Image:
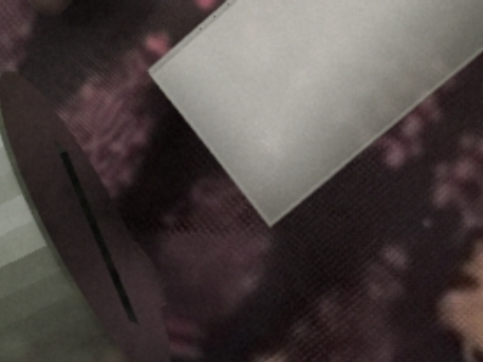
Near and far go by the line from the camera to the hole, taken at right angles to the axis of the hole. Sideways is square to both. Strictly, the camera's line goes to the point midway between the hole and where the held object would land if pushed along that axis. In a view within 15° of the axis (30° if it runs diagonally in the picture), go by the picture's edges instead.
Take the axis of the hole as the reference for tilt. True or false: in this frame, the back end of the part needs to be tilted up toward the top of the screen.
False
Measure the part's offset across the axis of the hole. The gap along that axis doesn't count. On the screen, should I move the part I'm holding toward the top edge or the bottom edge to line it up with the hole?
bottom
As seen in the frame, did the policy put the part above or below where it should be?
Above
